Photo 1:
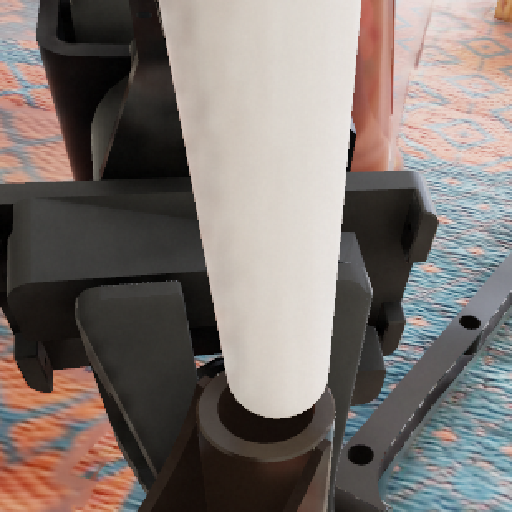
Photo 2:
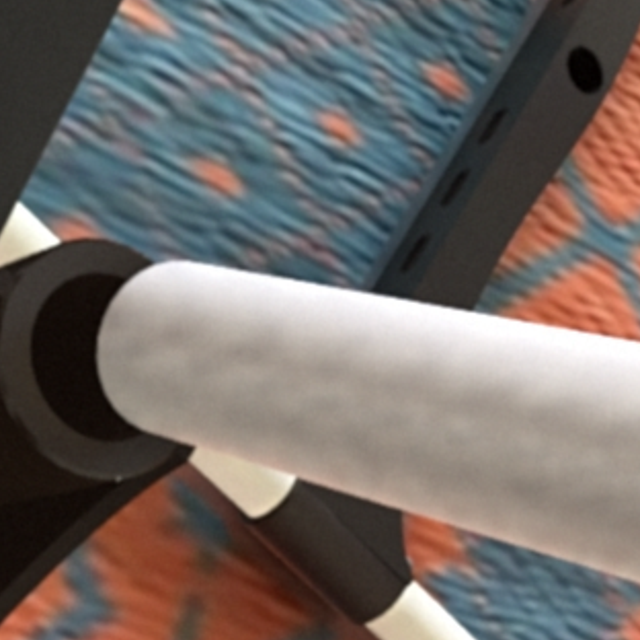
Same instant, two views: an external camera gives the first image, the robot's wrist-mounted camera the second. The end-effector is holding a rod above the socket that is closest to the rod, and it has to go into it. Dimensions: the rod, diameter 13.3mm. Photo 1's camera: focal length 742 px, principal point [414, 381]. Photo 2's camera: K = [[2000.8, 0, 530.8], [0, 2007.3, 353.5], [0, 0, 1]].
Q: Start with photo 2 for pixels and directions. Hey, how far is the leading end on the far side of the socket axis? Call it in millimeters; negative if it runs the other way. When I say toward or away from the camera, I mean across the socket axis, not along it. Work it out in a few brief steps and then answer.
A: Photo 2: leading end at [175, 348], socket at [106, 356]
Photo 1: leading end at [278, 372], socket at [266, 406]
Let g be the gap along the axis, d the offset away from photo 2's camera, and s the offset downward in photo 2
s ≈ 0.9 mm
In photo 2 it looks 5.2 mm out along the axis: 0.56 g + 0.83 d = 5.2
In photo 1 it looks 1.5 mm across the axis (right is positive): 0.95 d + 0.32 s = 1.5
Solving: g = 7.4 mm, d = 1.3 mm
Answer: 1.3
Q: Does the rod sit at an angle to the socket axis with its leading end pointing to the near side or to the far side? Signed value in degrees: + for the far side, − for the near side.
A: 7
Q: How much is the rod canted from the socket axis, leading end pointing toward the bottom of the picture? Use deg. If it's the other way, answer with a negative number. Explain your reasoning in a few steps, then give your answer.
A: Leading end at [175, 348]
30 mm back along its center line: [414, 406]
If it were straight, that would be at [430, 270]
The difference has a component of 124.3 px toward the bottom of the picture
At about 15.14 px/mm, that's 124.3 / 15.14 = 8.2 mm
Its back end leans asin(8.2 / 30) = 16° that way, so its leading end points toward the top of the picture
Answer: -16
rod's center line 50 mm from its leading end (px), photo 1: [264, 69]
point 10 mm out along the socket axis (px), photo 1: [266, 355]
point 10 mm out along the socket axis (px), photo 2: [177, 334]
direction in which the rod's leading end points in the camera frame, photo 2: [-0.66, -0.13, 0.74]
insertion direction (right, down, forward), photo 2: [-0.69, 0.17, 0.70]
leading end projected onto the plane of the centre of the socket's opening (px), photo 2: [122, 364]
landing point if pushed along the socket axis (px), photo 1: [277, 408]
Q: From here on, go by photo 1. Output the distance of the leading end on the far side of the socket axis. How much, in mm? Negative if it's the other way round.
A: -0.4
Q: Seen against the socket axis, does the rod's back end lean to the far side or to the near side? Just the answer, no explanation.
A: near side
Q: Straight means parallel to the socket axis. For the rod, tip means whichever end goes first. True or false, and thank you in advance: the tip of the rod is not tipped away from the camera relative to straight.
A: False
